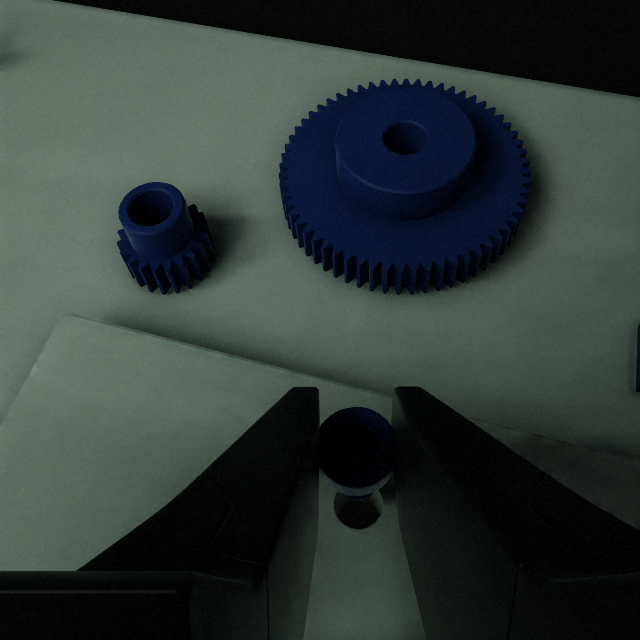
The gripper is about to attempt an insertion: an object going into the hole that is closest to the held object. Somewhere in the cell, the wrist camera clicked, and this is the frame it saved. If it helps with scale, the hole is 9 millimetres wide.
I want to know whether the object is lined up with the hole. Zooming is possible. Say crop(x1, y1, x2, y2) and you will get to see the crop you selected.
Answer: crop(270, 380, 440, 550)
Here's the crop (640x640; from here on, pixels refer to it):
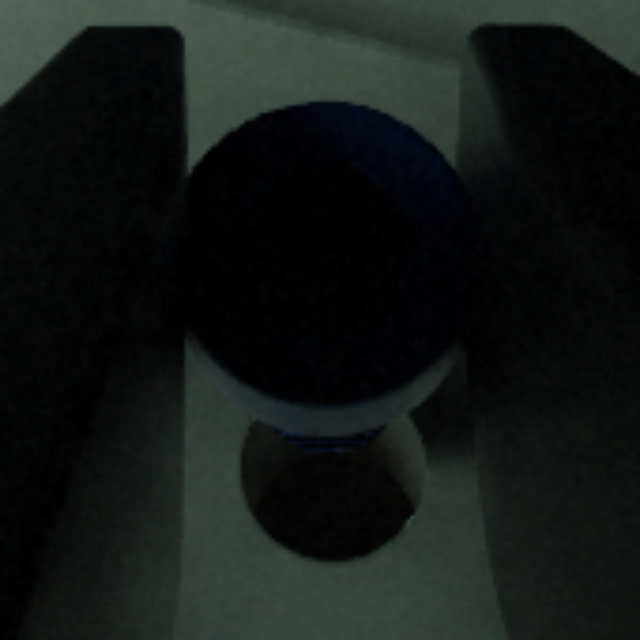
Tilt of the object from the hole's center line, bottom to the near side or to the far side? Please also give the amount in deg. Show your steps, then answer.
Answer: Bottom at (327, 370)
20 mm back along its center line: (325, 288)
If it were straight, that would be at (321, 232)
The difference has a component of 55.2 px to the near side
At about 22.67 px/mm, that's 55.2 / 22.67 = 2.4 mm
Its back end leans asin(2.4 / 20) = 7° that way, so its bottom points to the far side
Answer: far side, 7 degrees
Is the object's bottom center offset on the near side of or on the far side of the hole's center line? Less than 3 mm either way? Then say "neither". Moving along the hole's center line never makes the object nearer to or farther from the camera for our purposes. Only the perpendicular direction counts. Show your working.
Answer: Bottom at (327, 370), hole at (333, 466)
Gap along the axis ≈ 4.0 mm
Pushed straight in, it lands at (328, 393)
Its miss has a component of 73.5 px to the far side
Scale that way ≈ 19.81 px/mm
Offset = 73.5 / 19.81 = 3.7 mm
Answer: far side
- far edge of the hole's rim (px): (329, 377)
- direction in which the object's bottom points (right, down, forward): [0.05, 0.38, 0.92]
